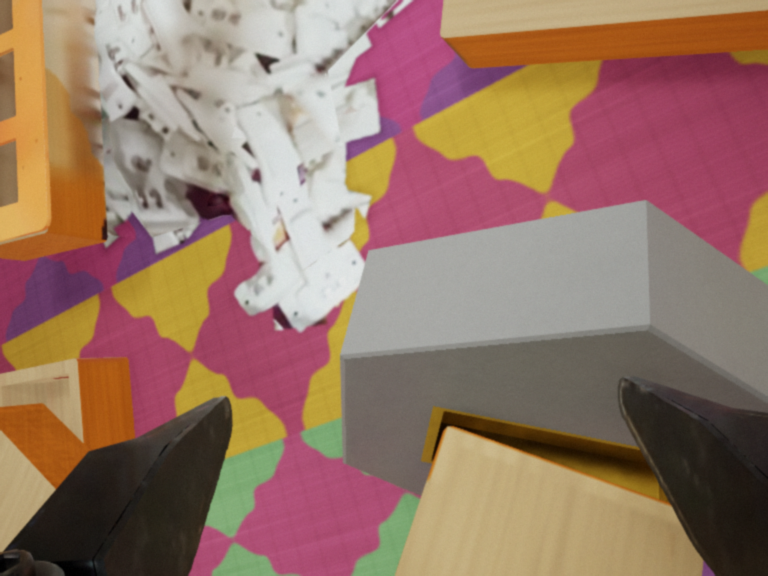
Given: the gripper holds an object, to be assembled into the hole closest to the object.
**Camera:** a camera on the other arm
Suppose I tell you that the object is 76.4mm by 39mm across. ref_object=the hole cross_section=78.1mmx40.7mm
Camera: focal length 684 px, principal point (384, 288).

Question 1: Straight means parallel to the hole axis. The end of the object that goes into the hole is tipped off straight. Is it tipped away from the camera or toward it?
toward
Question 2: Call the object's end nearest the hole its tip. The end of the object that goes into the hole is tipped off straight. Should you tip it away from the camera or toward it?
away
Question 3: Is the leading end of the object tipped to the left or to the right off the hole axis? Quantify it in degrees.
9 degrees right
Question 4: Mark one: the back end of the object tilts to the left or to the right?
left
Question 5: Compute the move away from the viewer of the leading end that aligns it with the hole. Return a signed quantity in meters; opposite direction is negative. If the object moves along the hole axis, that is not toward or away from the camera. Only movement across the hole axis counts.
0.0007
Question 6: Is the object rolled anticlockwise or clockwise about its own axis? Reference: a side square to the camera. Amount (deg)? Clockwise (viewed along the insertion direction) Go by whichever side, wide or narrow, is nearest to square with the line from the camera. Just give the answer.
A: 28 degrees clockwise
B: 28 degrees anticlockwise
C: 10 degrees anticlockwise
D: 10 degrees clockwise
D
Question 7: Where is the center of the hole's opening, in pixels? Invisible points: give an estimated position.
(558, 462)
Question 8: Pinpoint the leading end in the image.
(556, 487)
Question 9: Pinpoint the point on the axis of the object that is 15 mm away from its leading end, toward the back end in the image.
(545, 534)
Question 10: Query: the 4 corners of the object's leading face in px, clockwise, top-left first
(447, 423), (707, 516), (655, 544), (434, 463)
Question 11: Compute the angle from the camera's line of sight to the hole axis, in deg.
67
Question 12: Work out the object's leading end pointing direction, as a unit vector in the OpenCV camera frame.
[0.34, -0.80, 0.50]
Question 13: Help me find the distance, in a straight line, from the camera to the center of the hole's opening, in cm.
23.1 cm
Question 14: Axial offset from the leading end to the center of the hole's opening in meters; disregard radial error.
0.0083 m
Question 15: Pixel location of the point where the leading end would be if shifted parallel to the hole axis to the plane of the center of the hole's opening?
(558, 461)
